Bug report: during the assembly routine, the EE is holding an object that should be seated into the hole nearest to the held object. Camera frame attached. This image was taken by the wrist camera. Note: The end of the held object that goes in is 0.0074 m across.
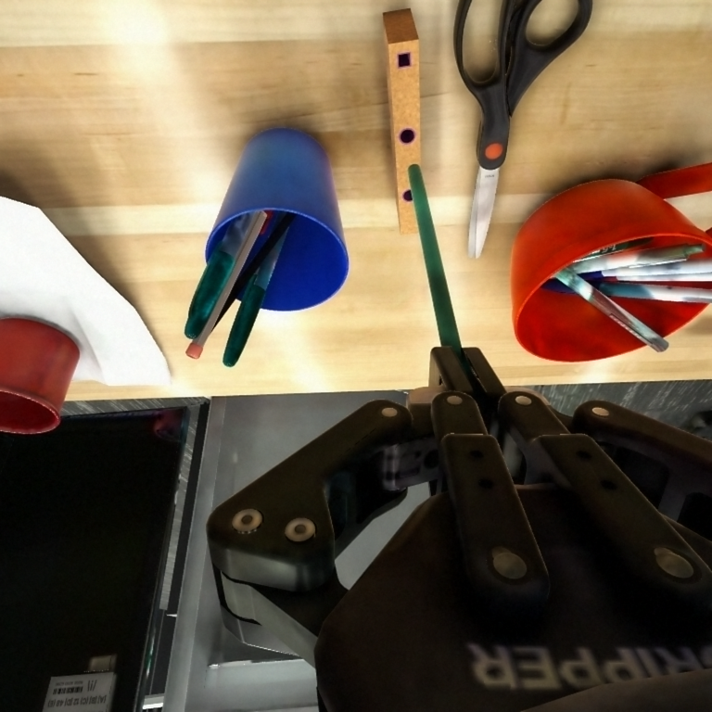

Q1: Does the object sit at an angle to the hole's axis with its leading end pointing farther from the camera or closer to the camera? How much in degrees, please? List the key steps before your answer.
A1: If it were straight, the object would be seen about 34° from end-on
It's seen about 30° from end-on
Its back end leans 34 - 30 = 4° closer to the camera, so its leading end points farther from the camera
=> farther, 4°
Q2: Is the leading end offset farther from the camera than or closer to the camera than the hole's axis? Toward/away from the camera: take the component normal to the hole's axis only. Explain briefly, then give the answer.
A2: Leading end at (413, 168), hole at (407, 136)
Gap along the axis ≈ 27.6 mm
Pushed straight in, it lands at (408, 140)
Its miss has a component of 4.6 px farther from the camera
Scale that way ≈ 1.63 px/mm
Offset = 4.6 / 1.63 = 2.8 mm
=> farther
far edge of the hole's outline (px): (408, 142)
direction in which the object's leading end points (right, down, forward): [-0.03, -0.78, 0.63]
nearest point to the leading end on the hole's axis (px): (412, 164)
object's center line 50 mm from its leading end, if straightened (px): (425, 229)
